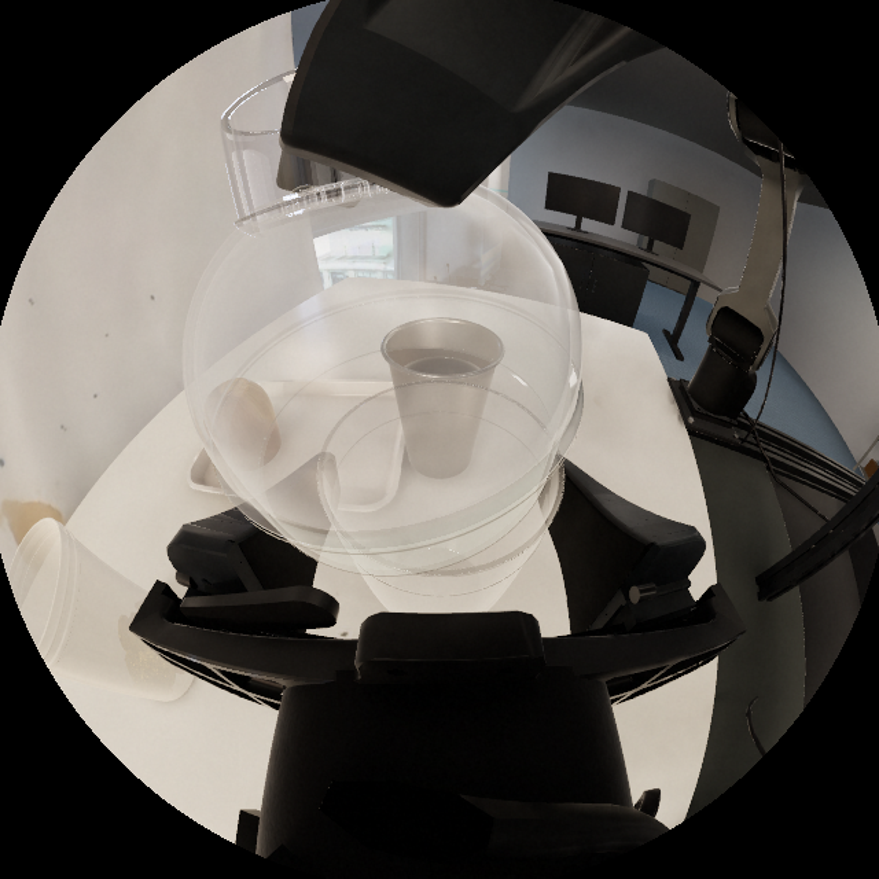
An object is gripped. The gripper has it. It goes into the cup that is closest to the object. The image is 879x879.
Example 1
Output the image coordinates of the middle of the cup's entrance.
[441, 454]

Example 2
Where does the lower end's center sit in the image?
[397, 425]

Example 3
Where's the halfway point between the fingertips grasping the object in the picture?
[329, 179]

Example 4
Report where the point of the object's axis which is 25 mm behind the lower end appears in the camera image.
[380, 343]

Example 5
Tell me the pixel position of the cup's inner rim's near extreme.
[451, 570]

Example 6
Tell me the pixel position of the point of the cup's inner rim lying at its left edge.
[323, 457]

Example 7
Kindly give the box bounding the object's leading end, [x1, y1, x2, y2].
[258, 346, 553, 576]

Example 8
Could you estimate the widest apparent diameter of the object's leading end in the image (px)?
298

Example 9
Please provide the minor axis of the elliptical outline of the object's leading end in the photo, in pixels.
224

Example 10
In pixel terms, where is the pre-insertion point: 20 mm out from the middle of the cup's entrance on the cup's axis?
[442, 409]

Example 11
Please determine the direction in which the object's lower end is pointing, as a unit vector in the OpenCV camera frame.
[0.07, 0.68, 0.73]

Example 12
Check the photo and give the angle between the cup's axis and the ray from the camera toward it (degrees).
41.2

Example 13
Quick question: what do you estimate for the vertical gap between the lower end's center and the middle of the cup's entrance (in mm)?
23

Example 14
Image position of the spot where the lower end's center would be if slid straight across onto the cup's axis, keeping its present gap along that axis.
[442, 401]

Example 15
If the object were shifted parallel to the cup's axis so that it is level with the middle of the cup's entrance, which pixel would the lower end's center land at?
[403, 477]

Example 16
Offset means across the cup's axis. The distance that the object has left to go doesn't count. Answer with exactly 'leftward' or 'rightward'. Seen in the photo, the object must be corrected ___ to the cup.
rightward

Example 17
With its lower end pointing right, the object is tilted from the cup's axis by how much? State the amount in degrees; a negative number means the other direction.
4.8

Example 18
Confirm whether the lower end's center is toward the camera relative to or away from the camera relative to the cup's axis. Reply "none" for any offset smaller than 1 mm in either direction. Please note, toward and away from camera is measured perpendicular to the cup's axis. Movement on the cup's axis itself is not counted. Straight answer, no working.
Toward

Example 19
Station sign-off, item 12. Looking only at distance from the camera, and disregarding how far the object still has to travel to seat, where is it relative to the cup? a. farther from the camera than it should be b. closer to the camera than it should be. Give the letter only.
b

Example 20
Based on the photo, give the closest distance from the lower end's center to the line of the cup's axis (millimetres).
16
